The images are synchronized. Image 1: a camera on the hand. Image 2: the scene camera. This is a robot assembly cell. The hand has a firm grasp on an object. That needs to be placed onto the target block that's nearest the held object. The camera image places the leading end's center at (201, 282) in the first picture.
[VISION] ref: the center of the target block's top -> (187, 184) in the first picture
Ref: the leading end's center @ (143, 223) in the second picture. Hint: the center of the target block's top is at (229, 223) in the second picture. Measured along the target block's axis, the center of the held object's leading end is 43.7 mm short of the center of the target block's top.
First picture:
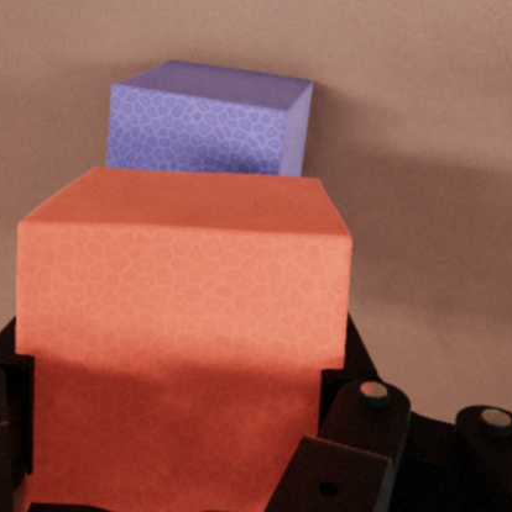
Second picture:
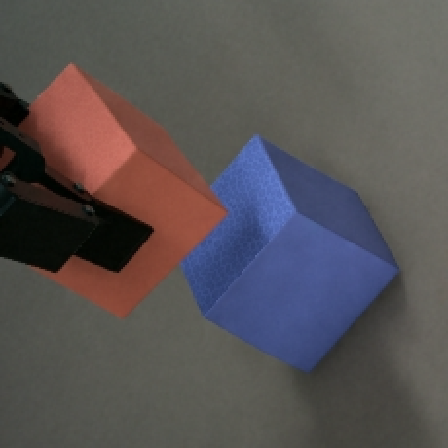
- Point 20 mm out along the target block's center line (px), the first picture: (167, 204)
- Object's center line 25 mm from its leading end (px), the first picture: (192, 317)
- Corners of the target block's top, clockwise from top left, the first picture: (109, 82), (288, 111), (265, 285), (98, 250)
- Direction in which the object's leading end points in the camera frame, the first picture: [0.01, -0.09, 1.00]
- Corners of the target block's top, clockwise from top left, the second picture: (255, 131), (295, 210), (201, 318), (166, 235)
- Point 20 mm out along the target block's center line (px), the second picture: (192, 203)
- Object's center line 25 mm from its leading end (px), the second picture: (104, 197)
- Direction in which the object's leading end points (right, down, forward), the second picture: [0.49, 0.43, 0.76]
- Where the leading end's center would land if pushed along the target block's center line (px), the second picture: (224, 267)
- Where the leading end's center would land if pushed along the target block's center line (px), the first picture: (238, 224)

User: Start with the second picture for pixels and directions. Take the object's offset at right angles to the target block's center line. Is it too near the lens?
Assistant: Yes

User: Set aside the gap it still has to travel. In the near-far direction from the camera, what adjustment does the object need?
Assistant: Move it farther from the camera.

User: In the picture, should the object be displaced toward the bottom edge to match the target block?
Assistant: No

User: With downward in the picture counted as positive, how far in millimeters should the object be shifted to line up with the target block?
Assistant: -17 mm

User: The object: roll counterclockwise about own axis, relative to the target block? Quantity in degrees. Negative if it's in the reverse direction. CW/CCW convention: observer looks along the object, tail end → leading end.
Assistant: +5

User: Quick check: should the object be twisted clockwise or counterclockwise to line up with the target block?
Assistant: clockwise

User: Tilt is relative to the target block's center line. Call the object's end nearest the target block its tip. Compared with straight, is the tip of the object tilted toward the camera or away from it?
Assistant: The tip is tilted 14° away from the camera.

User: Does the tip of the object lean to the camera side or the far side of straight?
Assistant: It leans to the far side, by 14°.

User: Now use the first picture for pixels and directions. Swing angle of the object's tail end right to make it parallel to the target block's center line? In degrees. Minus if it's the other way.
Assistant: -12

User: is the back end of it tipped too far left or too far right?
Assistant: right
